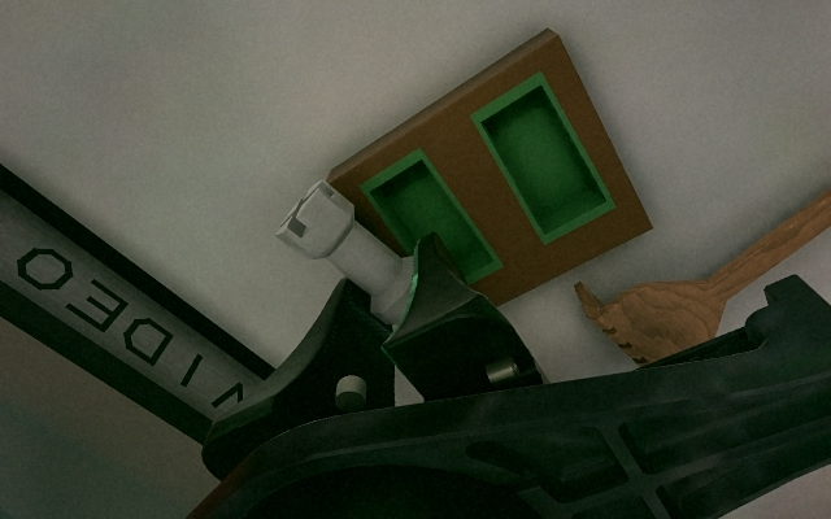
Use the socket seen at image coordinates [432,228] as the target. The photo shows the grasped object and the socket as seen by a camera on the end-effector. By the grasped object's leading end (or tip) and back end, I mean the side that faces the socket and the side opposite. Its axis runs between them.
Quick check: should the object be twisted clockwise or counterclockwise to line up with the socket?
clockwise
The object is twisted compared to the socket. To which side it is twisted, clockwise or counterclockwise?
Counterclockwise
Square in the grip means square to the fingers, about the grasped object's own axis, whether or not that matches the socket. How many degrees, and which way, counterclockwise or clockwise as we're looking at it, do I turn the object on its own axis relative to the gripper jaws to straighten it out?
15 degrees clockwise
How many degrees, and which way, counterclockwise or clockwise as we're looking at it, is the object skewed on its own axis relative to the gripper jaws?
15 degrees counterclockwise
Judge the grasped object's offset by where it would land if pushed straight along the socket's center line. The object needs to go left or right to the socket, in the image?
Right
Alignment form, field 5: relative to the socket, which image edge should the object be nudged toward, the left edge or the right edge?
Right edge
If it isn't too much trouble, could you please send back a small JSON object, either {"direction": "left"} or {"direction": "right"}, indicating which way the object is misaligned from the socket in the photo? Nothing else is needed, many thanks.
{"direction": "left"}
